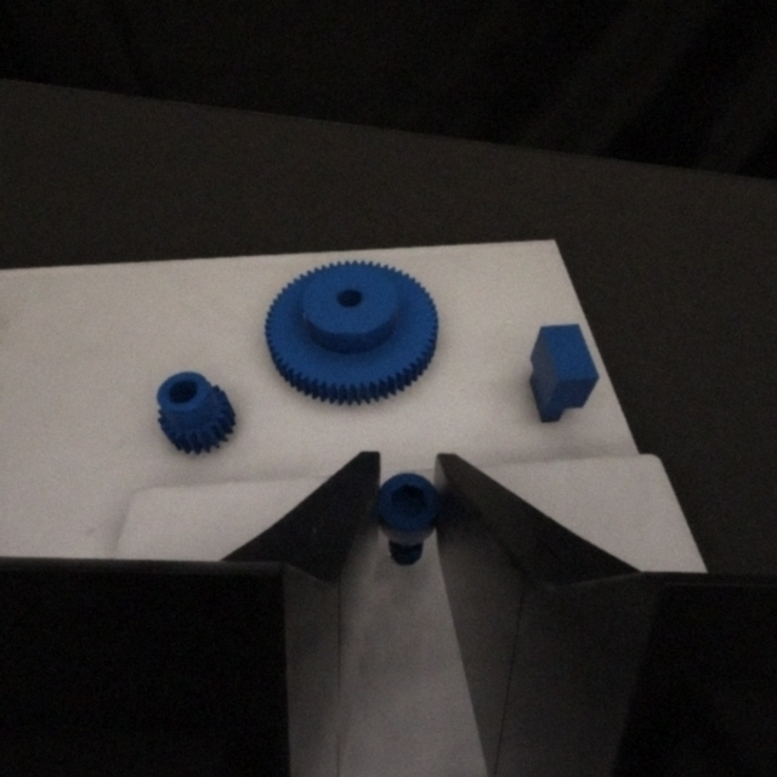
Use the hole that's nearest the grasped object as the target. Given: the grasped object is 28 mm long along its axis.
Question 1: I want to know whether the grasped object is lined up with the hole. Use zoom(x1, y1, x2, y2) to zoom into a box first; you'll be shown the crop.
zoom(360, 480, 490, 610)
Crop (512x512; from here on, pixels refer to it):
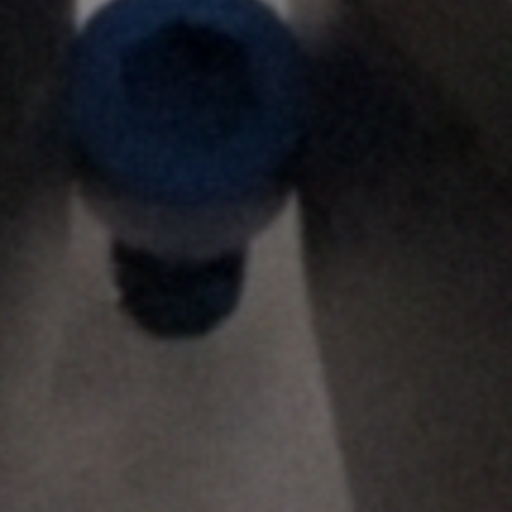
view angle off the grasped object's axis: 18.8°
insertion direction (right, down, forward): [0.01, 0.58, 0.82]
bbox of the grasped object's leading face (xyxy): [112, 207, 244, 338]
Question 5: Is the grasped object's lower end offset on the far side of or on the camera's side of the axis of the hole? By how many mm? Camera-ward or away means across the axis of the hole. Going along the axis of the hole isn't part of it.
camera's side, 3 mm
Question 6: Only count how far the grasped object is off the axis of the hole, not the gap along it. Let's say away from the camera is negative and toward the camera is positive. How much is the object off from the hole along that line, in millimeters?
+3 mm
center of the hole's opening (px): (174,269)
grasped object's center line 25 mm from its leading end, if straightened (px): (187,116)
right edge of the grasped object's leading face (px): (245,276)
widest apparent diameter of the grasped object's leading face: 133 px
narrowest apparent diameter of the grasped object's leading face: 129 px
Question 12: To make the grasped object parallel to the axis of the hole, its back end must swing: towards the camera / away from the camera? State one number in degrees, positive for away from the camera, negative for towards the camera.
-0.9
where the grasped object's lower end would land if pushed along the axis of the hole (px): (176,312)
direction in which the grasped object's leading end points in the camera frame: [0.01, 0.59, 0.81]
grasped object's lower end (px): (178,271)
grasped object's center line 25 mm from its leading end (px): (186,109)
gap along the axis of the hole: 8 mm
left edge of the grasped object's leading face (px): (112,267)
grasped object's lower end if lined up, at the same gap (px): (176,227)
